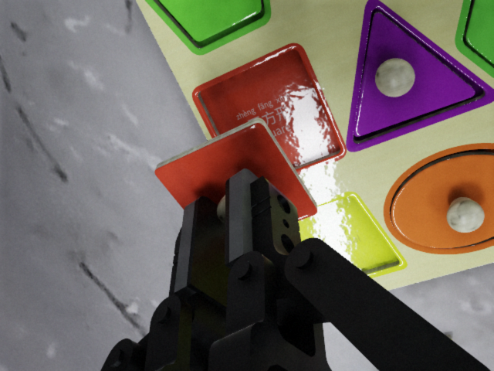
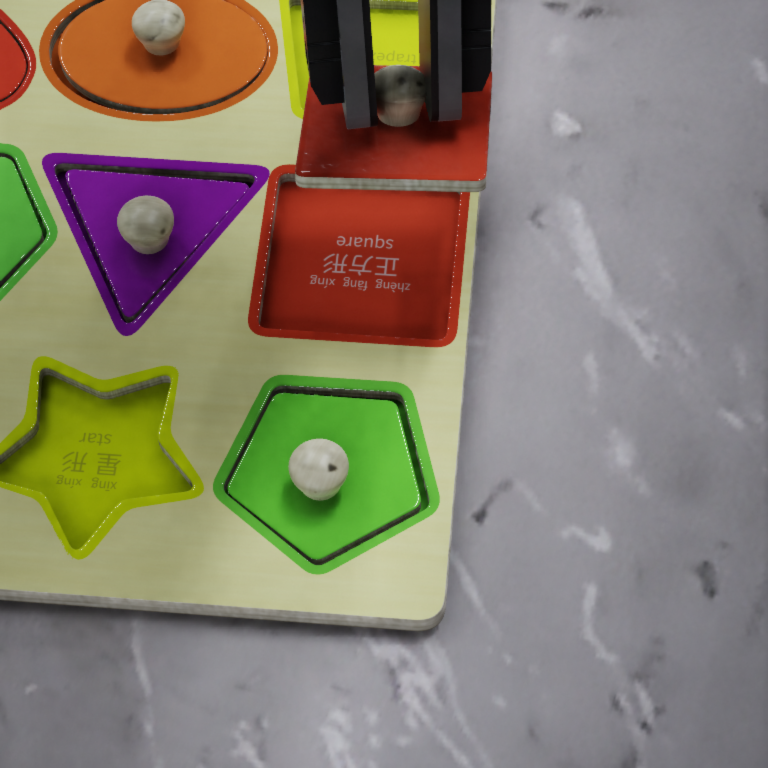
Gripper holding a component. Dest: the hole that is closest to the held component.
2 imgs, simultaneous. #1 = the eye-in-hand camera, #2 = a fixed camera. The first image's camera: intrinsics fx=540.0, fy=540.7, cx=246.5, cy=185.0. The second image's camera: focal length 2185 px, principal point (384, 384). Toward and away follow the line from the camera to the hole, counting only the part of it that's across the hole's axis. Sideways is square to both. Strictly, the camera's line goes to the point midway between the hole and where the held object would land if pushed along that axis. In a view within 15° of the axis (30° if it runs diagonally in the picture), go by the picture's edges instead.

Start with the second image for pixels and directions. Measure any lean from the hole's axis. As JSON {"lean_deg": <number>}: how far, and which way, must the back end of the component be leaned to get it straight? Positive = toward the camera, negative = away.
{"lean_deg": 16}
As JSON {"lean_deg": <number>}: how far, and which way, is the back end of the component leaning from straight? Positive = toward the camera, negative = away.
{"lean_deg": -16}
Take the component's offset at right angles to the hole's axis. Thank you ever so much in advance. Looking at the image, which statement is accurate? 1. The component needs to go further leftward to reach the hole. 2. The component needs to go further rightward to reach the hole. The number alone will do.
1
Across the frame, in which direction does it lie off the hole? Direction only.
right
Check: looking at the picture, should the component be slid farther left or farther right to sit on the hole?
Farther left
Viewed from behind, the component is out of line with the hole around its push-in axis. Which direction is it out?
Counterclockwise
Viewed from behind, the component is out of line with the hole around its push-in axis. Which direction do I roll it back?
Clockwise
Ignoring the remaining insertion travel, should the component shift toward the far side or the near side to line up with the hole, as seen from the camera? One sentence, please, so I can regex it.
It should shift toward the near side.
